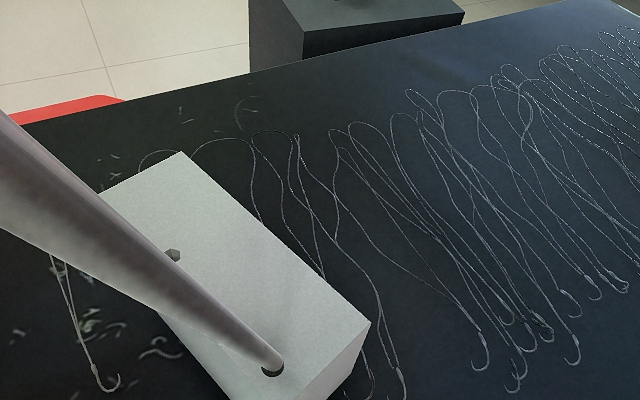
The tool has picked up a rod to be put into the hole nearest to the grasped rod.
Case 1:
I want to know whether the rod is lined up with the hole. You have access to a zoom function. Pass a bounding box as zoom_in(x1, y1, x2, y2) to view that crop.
zoom_in(210, 280, 320, 390)
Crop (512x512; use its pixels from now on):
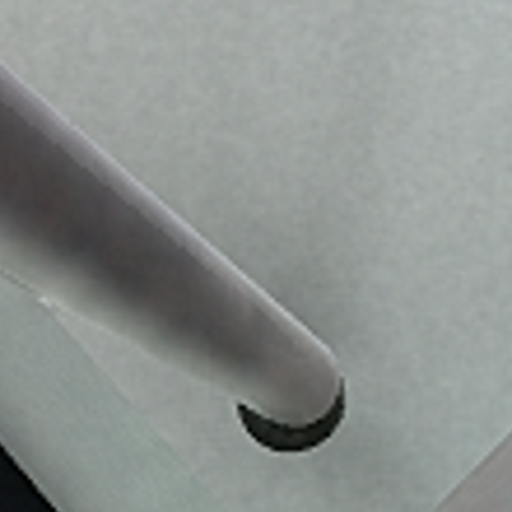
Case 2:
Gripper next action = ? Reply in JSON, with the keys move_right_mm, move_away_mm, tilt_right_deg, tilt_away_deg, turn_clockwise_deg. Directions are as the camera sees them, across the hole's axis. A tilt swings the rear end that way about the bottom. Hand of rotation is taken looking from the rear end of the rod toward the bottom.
{"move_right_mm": -0.3, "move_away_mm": -0.2, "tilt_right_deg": 8, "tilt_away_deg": 16, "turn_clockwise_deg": 0}
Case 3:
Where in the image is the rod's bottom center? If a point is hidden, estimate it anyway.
(297, 381)
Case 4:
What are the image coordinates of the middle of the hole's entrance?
(291, 397)
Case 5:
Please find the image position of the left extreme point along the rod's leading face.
(254, 380)
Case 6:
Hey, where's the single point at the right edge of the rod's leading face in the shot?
(340, 381)
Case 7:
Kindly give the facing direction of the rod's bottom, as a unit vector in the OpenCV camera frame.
[0.05, 0.42, 0.91]
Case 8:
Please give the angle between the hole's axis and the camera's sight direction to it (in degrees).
21
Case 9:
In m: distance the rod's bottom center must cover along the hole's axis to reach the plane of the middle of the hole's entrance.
0.0020 m
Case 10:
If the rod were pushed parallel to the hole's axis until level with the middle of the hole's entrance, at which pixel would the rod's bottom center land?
(297, 394)
